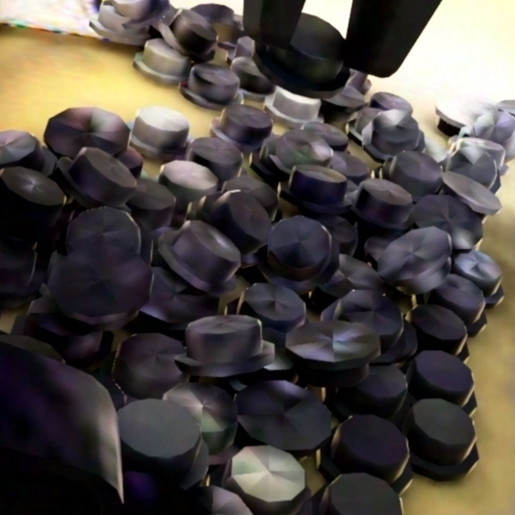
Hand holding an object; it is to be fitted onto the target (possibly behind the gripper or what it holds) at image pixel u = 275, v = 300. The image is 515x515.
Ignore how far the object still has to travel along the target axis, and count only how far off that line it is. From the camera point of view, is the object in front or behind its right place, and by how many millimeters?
Behind, 1.7 mm
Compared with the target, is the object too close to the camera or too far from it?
Too far
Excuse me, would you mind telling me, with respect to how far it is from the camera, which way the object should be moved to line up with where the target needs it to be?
Nearer the camera
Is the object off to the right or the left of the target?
It's off to the left.
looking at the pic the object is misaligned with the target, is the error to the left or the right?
to the left
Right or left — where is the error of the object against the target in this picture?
Left
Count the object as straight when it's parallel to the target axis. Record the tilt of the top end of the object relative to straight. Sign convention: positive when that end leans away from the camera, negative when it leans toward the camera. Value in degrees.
-12°
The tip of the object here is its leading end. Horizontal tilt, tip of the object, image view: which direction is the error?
Left
